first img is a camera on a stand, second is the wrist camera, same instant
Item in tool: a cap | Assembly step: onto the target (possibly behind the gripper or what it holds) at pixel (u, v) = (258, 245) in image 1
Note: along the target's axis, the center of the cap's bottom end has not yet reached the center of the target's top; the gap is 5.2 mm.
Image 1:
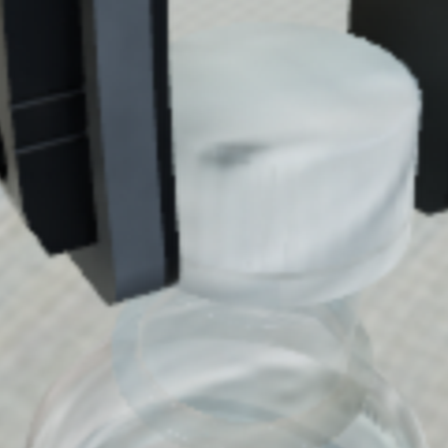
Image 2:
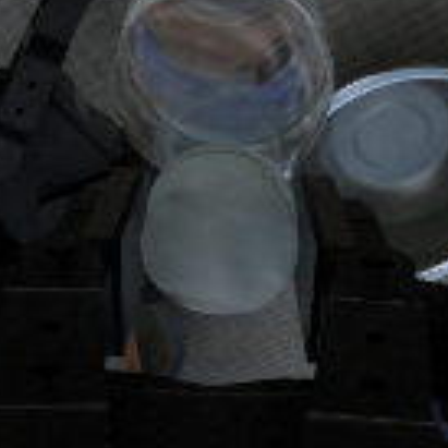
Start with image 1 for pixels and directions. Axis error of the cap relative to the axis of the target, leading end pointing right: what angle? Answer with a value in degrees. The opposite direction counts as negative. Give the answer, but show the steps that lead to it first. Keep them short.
Leading end at x=268, y=221
10 mm back along its center line: x=270, y=137
If it were straight, that would be at x=281, y=145
The difference has a component of 13.0 px left
At about 9.73 px/mm, that's 13.0 / 9.73 = 1.3 mm
Its rear end leans asin(1.3 / 10) = 7° that way, so its leading end points right
Answer: +7
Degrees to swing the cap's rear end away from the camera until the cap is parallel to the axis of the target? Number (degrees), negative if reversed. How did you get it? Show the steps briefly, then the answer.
If it were straight, the cap would be seen about 50° from end-on
It's seen about 58° from end-on
Its rear end leans 58 - 50 = 8° away from the camera, so its leading end points towards the camera
Answer: -8
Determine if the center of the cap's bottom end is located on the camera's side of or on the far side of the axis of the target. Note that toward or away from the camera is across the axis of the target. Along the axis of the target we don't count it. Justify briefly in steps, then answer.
Image 1: leading end at x=268, y=221, target at x=258, y=245
Image 2: leading end at x=221, y=212, target at x=223, y=188
Let g be the gap along the axis, d the offset away from image 1's camera, and s the offset to the right in image 1
s ≈ 0.7 mm
In image 1 it looks 2.6 mm out along the axis: 0.76 g + 0.65 d = 2.6
In image 2 it looks 4.8 mm out along the axis: 0.6 g - 0.66 d + 0.45 s = 4.8
Solving: g = 5.2 mm, d = -2.1 mm
Answer: Camera's side
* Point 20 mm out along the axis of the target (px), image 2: x=224, y=252
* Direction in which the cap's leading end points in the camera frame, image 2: [0.02, -0.30, 0.95]
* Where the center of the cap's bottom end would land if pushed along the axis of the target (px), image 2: x=221, y=196
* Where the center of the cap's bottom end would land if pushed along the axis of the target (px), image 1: x=262, y=258
